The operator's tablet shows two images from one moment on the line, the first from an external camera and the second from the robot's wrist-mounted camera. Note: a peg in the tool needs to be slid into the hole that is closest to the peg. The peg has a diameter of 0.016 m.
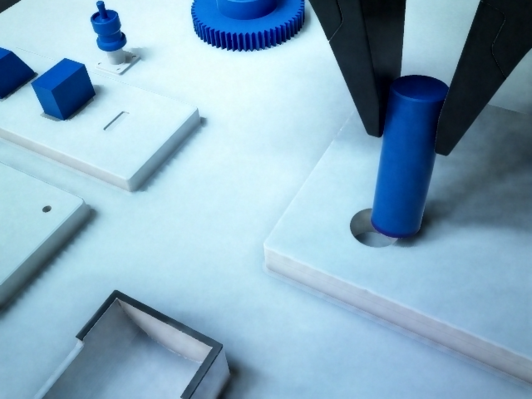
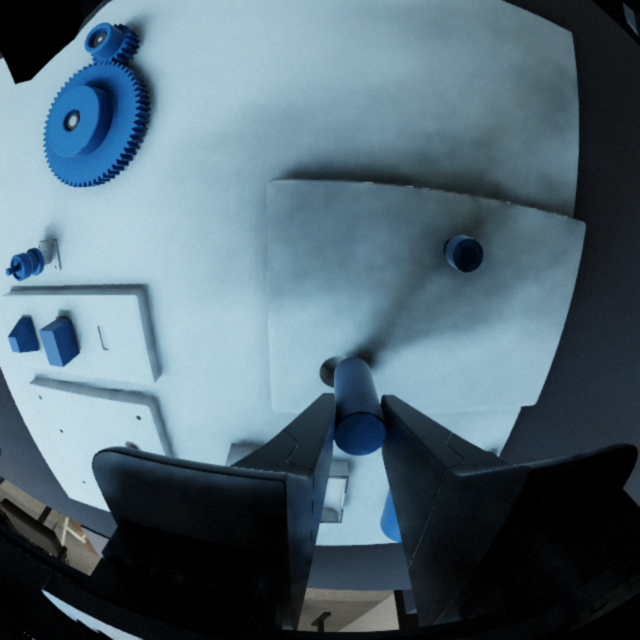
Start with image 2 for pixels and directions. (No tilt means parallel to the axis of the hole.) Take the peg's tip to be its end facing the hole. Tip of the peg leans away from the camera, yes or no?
Yes
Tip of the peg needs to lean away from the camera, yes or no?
No
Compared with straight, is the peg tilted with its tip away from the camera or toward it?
It's tilted with its tip away from the camera.
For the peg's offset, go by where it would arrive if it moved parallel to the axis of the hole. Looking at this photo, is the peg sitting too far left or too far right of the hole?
It's sitting too far right.
